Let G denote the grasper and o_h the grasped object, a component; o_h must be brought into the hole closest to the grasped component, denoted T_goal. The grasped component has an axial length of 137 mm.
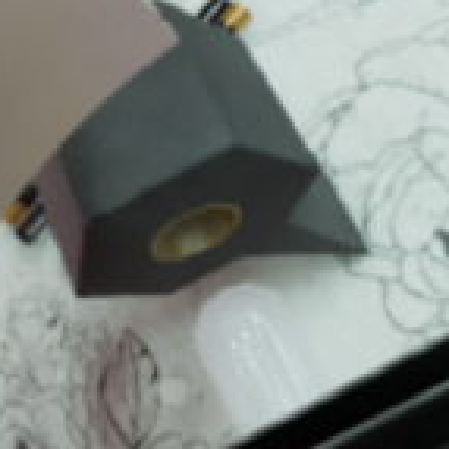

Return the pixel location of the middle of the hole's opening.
[195, 233]

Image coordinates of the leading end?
[224, 292]

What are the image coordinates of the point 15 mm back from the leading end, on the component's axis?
[261, 366]

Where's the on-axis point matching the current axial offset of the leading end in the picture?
[236, 317]

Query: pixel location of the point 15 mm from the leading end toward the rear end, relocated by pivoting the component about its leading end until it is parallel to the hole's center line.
[259, 366]

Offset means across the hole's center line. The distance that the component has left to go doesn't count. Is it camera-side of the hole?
Yes.

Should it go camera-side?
No.
